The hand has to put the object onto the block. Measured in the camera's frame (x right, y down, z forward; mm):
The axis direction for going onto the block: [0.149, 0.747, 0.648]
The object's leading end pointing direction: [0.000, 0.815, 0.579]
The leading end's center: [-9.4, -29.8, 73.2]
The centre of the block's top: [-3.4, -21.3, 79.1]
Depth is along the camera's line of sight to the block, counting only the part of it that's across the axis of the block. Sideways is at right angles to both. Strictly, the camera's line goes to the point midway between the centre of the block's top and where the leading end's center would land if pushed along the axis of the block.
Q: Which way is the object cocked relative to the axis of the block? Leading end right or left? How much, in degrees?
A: Left, 9°
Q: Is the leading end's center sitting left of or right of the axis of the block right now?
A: Left
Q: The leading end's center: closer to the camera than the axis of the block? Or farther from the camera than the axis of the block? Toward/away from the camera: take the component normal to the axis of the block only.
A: Farther
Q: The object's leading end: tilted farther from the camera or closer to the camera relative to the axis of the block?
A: Closer
